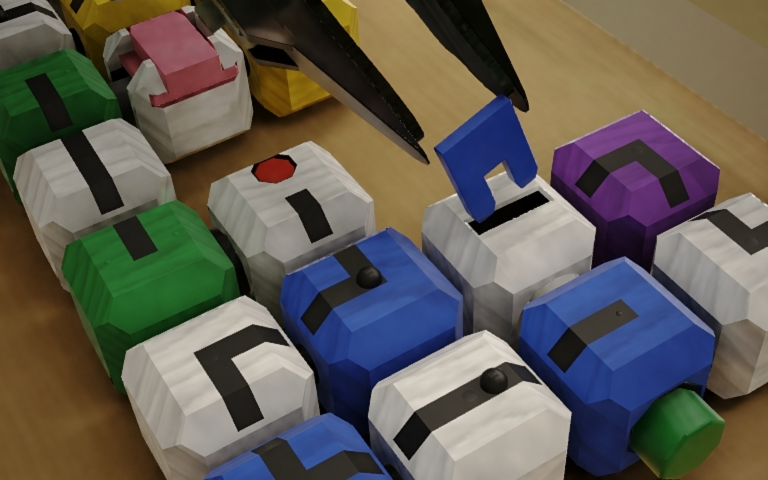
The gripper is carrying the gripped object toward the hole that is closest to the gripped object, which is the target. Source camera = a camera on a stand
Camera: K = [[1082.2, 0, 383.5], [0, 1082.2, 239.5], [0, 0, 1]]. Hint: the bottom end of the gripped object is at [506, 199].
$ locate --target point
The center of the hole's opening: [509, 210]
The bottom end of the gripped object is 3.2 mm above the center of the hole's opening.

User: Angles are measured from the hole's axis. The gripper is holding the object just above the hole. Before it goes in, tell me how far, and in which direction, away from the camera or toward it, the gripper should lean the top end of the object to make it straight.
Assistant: 9 degrees, away from the camera
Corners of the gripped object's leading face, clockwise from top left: [473, 221], [533, 172], [539, 177], [480, 226]
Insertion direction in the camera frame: [0.05, 0.71, 0.71]
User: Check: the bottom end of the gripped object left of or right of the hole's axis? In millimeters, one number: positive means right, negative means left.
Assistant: -1
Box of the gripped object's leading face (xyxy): [473, 172, 539, 226]
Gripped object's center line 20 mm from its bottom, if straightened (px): [510, 117]
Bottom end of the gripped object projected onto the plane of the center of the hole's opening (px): [506, 211]
